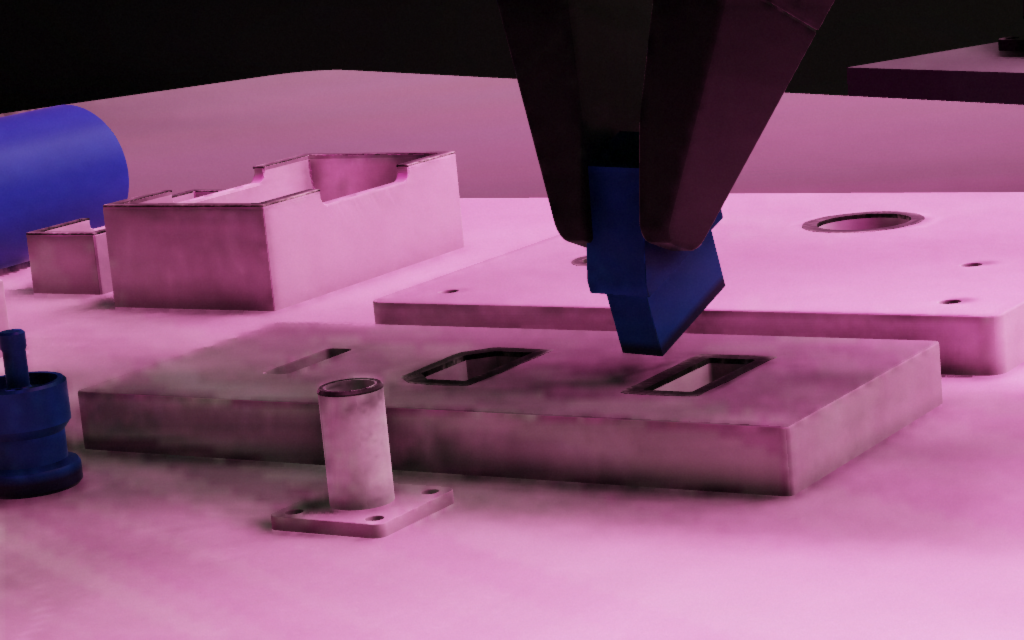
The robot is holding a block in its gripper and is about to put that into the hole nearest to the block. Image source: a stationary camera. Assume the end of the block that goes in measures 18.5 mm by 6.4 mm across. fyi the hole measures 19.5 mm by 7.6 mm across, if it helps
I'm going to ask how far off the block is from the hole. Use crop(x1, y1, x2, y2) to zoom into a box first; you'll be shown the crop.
crop(450, 30, 810, 390)
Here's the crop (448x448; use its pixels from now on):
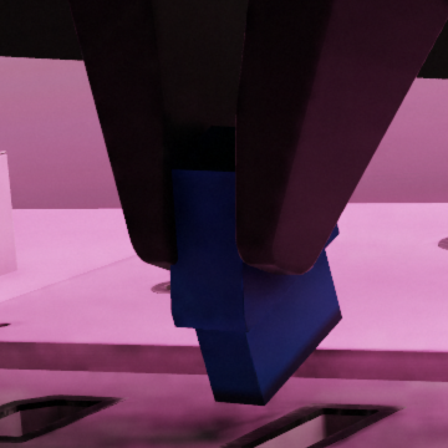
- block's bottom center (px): (279, 359)
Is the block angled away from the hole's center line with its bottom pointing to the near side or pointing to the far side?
far side
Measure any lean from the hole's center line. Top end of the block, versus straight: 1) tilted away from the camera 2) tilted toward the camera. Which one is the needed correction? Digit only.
1
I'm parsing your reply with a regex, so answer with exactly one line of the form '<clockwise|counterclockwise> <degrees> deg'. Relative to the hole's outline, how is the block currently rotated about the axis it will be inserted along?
clockwise 4 deg
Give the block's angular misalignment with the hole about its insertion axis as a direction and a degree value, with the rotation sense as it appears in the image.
clockwise 4 deg
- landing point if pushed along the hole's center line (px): (284, 419)
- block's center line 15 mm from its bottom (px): (248, 241)
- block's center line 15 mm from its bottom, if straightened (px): (268, 225)
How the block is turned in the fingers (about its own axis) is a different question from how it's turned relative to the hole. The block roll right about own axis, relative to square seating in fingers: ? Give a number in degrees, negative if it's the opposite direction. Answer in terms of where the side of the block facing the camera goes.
-5
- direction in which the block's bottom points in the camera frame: [0.25, 0.85, 0.47]
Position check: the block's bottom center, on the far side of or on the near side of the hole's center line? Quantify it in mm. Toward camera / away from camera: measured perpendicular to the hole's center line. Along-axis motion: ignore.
6 mm to the far side
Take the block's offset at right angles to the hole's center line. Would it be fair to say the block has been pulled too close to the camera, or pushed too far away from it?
pushed
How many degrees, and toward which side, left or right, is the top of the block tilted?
9 degrees, left
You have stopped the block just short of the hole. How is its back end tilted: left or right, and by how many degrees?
Left, 9°
